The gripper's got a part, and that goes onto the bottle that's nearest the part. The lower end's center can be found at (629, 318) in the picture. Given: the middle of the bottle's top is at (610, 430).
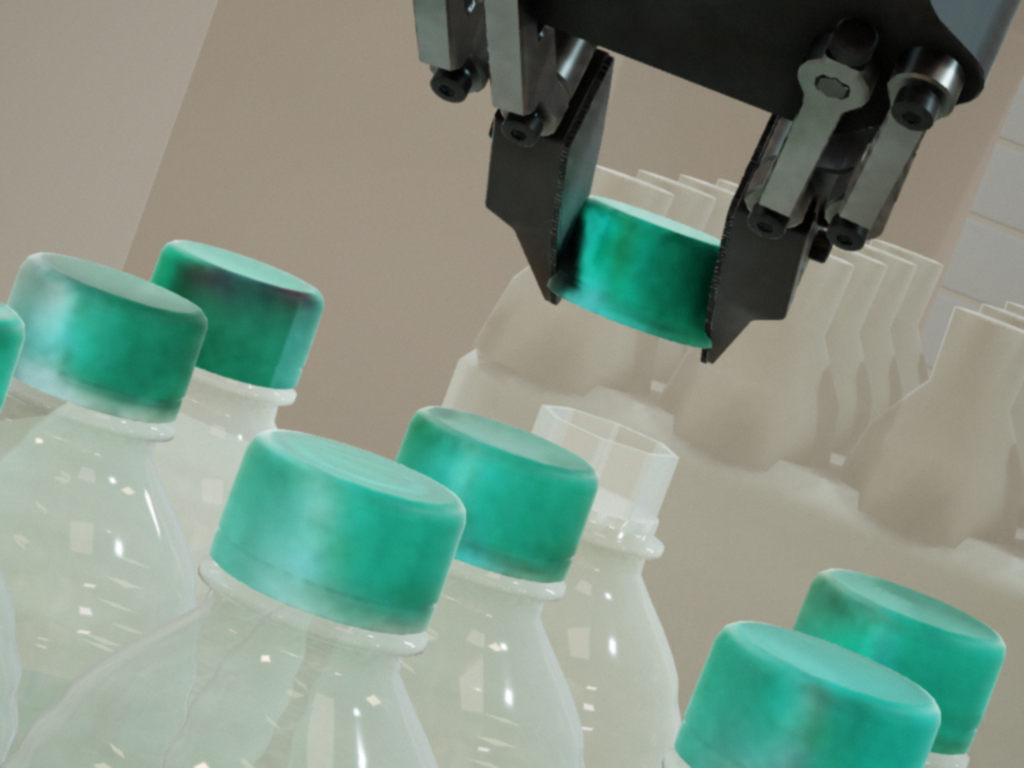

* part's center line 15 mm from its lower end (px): (659, 237)
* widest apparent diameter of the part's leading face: 177 px
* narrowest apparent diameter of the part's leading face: 18 px
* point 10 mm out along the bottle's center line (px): (630, 377)
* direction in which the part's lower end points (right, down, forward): [-0.34, 0.93, 0.13]

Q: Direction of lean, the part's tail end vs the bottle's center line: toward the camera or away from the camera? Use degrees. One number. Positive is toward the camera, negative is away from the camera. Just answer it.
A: -0.4
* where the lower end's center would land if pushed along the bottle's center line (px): (590, 420)

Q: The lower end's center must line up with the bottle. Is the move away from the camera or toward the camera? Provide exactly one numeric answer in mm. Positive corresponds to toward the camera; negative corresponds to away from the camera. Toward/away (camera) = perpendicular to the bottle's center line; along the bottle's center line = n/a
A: +3.9

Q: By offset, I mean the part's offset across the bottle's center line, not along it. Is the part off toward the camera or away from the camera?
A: away from the camera
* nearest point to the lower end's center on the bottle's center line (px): (649, 328)
